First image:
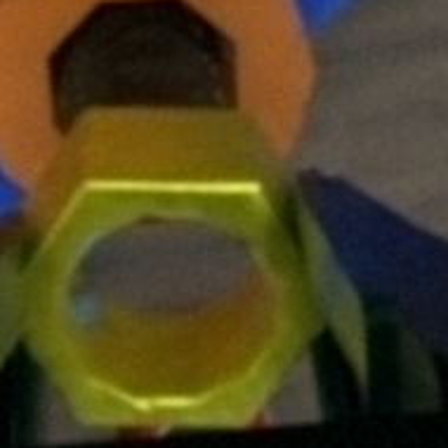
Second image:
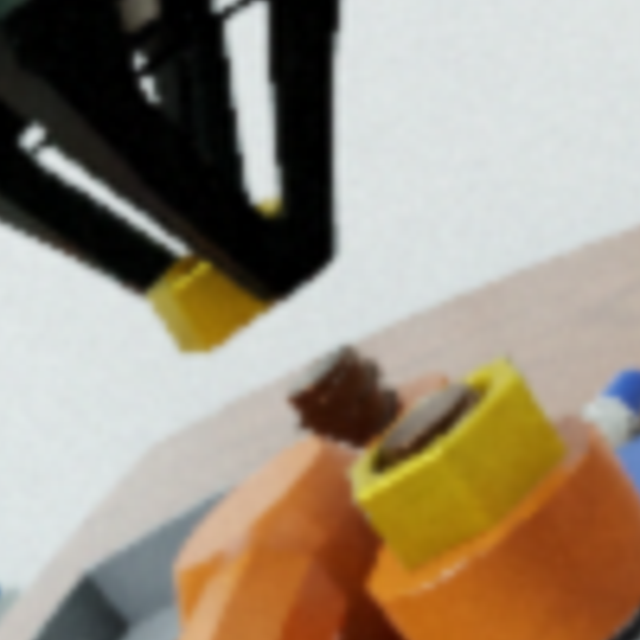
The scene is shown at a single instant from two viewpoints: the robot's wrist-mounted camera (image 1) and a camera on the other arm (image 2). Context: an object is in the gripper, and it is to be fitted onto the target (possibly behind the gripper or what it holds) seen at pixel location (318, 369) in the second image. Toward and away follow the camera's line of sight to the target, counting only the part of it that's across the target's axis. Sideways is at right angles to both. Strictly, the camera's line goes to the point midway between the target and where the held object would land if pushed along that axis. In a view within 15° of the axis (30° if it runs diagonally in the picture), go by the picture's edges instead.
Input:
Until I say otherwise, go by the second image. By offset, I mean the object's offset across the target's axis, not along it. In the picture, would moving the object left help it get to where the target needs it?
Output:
No
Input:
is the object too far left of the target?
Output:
yes
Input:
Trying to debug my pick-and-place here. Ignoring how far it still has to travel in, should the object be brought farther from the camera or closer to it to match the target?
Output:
Farther
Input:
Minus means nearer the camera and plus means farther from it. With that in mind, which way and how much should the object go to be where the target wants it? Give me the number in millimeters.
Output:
+1.0 mm
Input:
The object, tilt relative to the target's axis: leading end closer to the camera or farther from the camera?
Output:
Farther
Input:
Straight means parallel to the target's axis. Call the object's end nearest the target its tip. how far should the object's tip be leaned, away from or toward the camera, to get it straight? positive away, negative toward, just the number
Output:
-3.5°
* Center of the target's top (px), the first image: (150, 165)
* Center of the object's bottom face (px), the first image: (165, 229)
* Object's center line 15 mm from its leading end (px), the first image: (167, 305)
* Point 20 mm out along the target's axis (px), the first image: (164, 254)
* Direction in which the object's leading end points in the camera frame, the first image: [-0.03, -0.56, 0.83]
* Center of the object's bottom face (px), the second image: (255, 303)
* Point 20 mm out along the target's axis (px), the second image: (268, 293)
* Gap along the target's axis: 20.1 mm
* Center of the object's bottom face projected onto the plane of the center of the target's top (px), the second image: (305, 379)
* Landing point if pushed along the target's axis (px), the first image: (150, 140)
